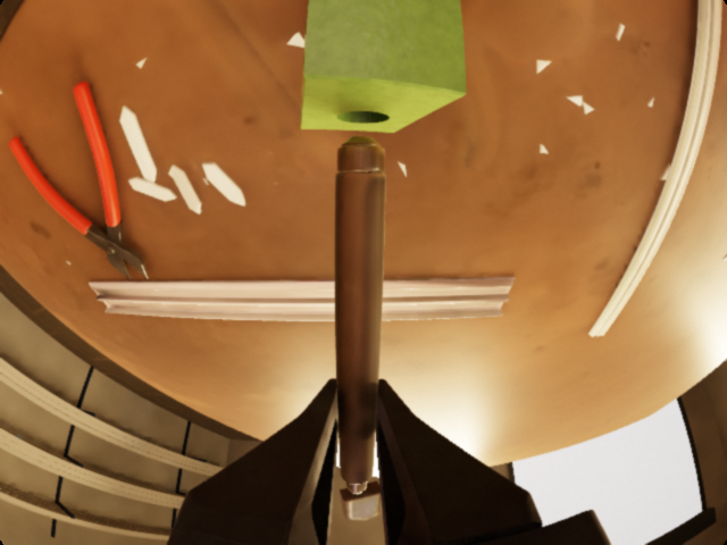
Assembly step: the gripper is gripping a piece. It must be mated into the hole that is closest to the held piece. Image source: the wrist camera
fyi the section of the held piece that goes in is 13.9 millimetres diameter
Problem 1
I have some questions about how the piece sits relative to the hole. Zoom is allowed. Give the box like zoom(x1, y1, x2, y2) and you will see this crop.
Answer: zoom(230, 90, 480, 340)
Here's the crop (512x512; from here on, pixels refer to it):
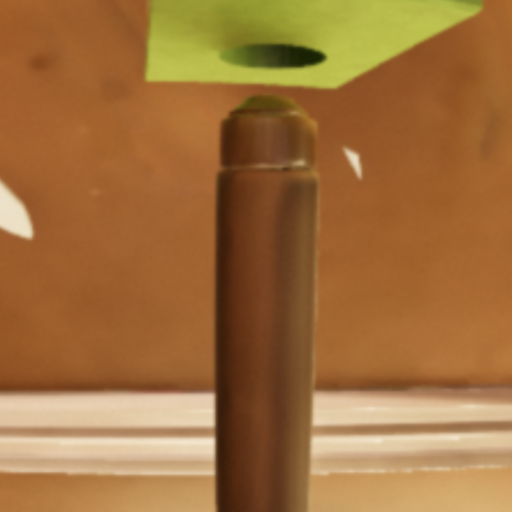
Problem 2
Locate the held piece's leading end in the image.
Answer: [269, 98]
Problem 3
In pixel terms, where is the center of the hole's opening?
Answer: [272, 57]
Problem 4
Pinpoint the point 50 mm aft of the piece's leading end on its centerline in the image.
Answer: [263, 446]
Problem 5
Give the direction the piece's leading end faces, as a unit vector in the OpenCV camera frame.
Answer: [0.02, -0.96, -0.28]
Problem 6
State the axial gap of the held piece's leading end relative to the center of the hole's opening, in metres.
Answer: 0.007 m
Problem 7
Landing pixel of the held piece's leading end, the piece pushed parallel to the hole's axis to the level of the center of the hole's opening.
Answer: [269, 49]
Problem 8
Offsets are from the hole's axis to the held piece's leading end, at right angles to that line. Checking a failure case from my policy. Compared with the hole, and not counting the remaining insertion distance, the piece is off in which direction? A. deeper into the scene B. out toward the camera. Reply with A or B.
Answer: B
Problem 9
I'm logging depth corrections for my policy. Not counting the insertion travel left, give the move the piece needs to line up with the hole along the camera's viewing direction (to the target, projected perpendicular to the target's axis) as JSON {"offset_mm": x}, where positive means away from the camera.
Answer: {"offset_mm": 5}
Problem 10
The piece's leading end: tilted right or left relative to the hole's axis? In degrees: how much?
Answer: 0°
